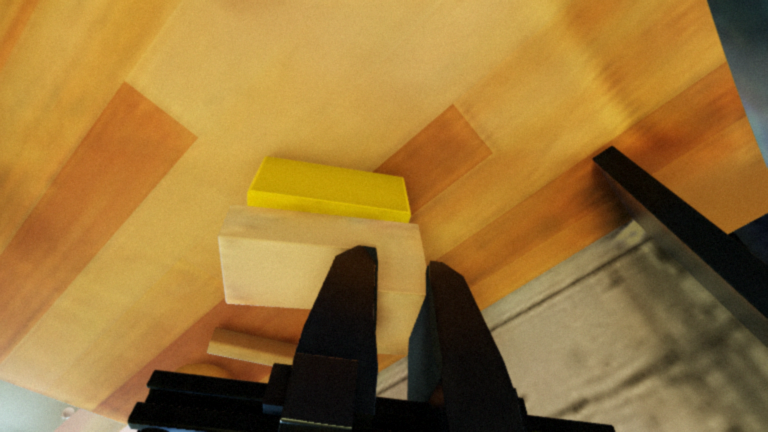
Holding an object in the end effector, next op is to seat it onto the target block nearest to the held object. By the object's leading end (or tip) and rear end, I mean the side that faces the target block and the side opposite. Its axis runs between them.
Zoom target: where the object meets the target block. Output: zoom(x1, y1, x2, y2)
zoom(150, 60, 450, 360)
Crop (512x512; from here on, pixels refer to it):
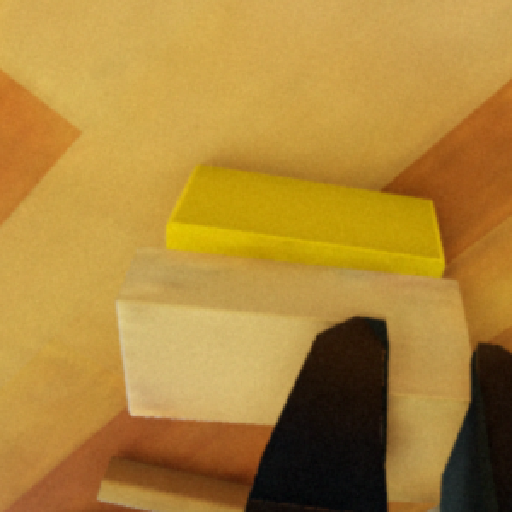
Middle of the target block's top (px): [302, 297]
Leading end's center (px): [298, 319]
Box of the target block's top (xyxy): [163, 222, 448, 360]
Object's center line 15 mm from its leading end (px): [292, 379]
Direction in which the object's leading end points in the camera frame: [-0.05, -0.63, 0.78]
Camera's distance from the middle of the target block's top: 14.6 cm
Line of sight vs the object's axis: 44 degrees
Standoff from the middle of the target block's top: 18.4 mm
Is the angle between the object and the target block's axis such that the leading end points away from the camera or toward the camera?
Toward
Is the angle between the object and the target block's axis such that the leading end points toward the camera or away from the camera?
Toward
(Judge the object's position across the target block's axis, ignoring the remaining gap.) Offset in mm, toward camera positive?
8.3 mm
